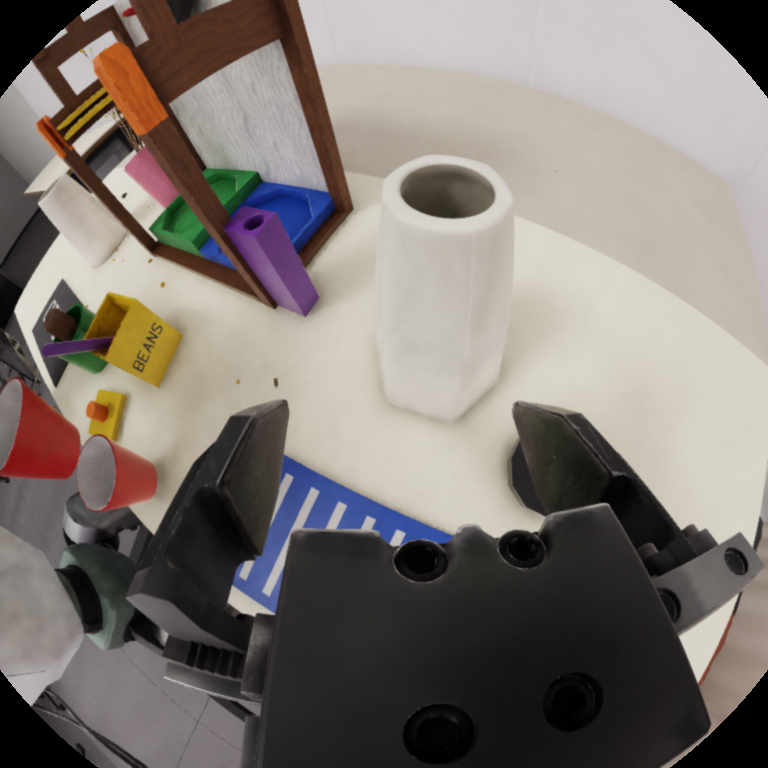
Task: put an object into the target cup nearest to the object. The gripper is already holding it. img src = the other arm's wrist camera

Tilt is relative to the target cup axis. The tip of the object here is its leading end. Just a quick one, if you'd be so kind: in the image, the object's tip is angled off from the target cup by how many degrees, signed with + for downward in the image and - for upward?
+5°
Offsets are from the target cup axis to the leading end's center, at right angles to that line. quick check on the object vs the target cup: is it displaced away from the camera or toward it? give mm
toward the camera, 6 mm
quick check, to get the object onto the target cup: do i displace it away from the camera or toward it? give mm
away from the camera, 6 mm
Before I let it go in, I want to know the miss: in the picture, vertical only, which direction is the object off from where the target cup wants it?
Up
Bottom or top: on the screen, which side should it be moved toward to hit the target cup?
bottom
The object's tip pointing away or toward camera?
away
